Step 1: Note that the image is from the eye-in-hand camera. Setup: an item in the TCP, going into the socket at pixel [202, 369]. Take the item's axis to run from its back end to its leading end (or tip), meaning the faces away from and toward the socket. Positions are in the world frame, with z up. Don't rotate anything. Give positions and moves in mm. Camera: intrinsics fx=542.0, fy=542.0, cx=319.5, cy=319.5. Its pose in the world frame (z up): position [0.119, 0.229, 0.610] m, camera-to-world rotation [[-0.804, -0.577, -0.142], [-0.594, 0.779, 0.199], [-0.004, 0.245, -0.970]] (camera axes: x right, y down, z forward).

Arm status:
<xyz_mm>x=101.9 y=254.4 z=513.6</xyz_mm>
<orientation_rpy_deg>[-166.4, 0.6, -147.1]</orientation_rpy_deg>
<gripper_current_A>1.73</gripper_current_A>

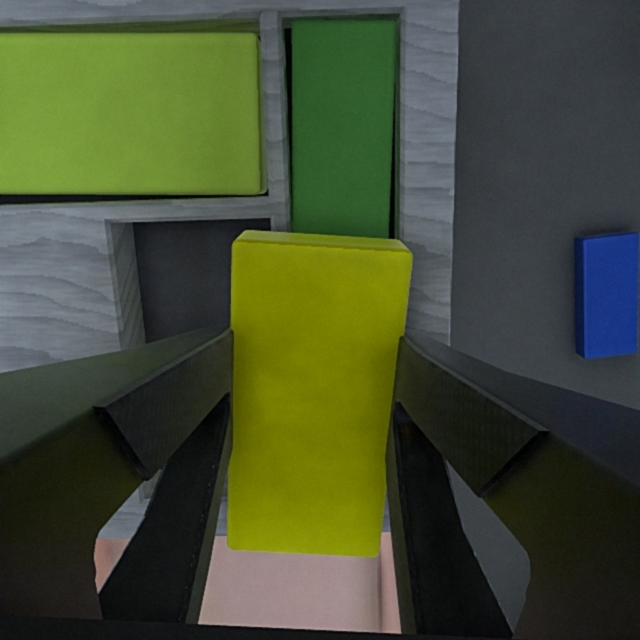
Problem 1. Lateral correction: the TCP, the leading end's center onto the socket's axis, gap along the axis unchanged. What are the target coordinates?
x=120.7 y=267.8 z=513.6
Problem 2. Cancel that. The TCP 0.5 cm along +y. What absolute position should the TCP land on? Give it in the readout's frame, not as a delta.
x=101.9 y=259.4 z=513.6
